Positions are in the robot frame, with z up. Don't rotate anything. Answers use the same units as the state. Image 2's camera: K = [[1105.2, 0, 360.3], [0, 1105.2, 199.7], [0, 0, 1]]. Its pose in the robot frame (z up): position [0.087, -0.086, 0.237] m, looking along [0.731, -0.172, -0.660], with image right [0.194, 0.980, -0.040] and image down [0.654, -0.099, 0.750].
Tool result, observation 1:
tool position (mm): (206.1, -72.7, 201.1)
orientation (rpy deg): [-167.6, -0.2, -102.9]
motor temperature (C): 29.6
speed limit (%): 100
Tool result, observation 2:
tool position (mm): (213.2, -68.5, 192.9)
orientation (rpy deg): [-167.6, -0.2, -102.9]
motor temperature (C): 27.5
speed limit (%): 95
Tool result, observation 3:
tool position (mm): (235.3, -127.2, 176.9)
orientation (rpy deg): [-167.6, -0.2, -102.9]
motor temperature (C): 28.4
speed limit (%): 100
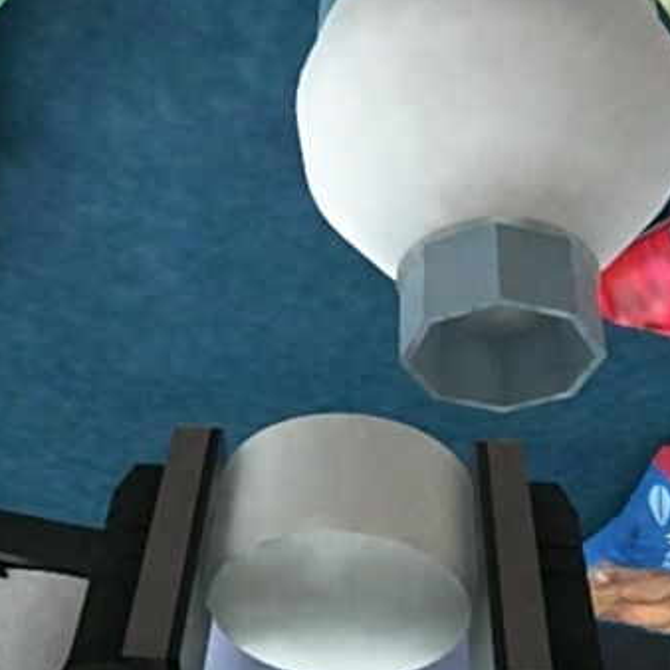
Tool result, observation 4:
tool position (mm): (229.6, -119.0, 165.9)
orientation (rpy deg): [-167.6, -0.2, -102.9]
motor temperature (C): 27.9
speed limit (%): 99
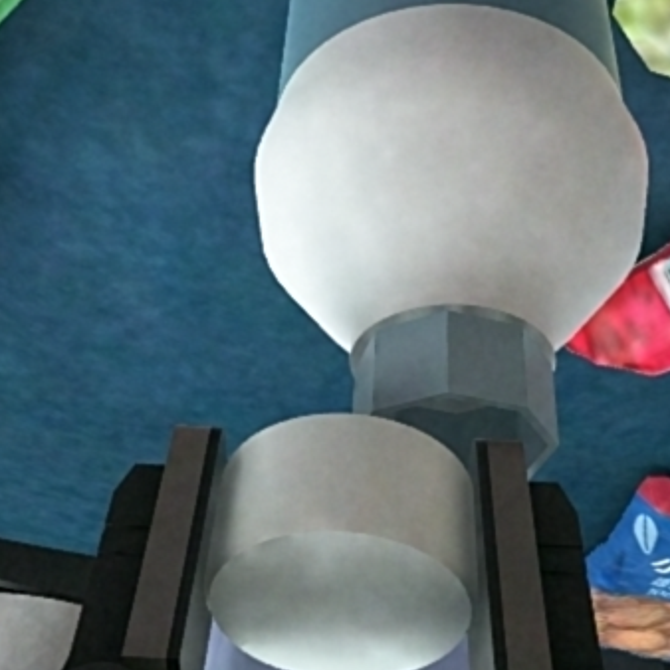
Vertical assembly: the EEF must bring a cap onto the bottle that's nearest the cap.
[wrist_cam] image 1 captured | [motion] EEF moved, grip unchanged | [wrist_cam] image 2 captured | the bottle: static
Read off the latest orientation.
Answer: [-167.6, -0.2, -102.9]

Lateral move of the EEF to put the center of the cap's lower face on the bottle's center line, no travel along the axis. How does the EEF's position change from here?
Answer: (3.5, 14.8, 0.0)
